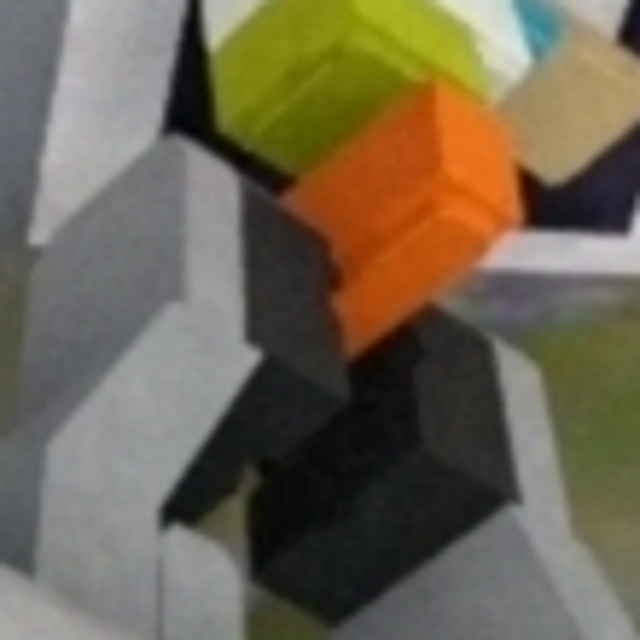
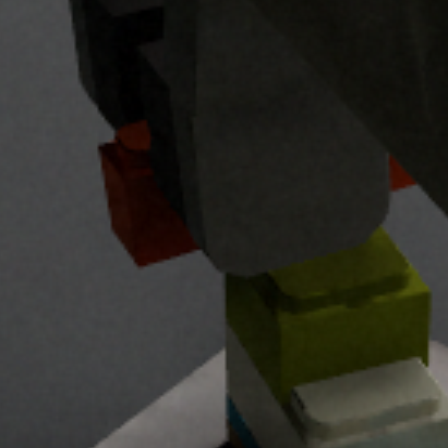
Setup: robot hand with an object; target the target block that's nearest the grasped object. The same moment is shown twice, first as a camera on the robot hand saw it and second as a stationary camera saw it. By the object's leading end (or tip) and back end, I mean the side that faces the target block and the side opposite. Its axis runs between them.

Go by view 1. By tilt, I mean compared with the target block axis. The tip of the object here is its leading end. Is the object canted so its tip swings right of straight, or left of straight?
Right

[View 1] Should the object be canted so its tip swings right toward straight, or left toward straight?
Left

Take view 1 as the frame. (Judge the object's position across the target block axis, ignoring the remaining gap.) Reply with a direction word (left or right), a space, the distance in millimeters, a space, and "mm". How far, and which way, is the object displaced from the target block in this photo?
left 3.9 mm

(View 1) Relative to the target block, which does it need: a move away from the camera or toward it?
toward
